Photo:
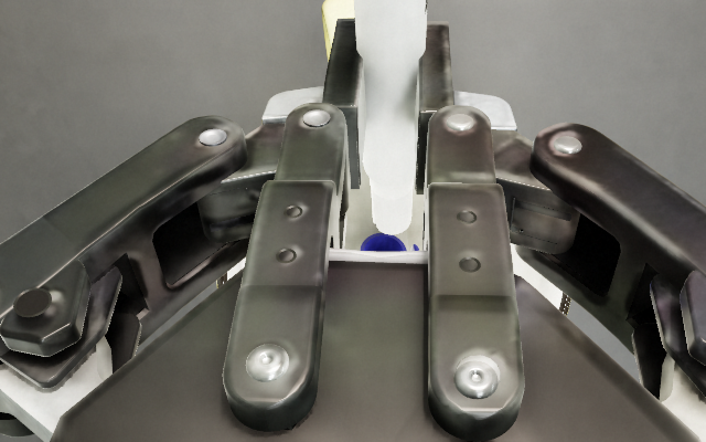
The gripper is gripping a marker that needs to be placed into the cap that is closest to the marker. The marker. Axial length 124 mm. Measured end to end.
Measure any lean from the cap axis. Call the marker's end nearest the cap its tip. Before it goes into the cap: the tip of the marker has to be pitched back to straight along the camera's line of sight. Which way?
Toward the lens

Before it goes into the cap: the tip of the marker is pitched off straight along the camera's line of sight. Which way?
Away from the lens

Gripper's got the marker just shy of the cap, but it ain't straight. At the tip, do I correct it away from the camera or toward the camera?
Toward

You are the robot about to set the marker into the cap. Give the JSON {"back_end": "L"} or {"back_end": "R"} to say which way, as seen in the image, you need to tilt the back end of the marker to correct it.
{"back_end": "R"}

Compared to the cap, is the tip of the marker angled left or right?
Right.

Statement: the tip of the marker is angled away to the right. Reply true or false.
true

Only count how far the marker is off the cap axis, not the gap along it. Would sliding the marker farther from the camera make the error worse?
Yes
